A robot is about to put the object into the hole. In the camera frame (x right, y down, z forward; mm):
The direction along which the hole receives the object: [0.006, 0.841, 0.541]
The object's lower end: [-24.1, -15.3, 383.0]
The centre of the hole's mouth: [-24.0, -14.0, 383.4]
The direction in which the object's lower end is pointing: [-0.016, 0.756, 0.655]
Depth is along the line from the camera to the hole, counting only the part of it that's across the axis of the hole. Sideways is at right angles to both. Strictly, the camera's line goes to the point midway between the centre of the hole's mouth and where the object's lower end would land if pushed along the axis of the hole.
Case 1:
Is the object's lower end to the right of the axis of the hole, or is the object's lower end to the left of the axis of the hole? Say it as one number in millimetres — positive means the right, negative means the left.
-0.1
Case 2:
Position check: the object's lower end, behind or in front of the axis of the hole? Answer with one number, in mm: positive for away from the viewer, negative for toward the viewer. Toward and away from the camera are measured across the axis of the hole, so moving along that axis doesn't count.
0.4
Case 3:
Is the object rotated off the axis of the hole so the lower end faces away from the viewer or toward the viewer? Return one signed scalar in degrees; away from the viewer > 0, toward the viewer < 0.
8
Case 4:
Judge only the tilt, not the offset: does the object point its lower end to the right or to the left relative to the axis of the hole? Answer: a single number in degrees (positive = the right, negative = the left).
-1
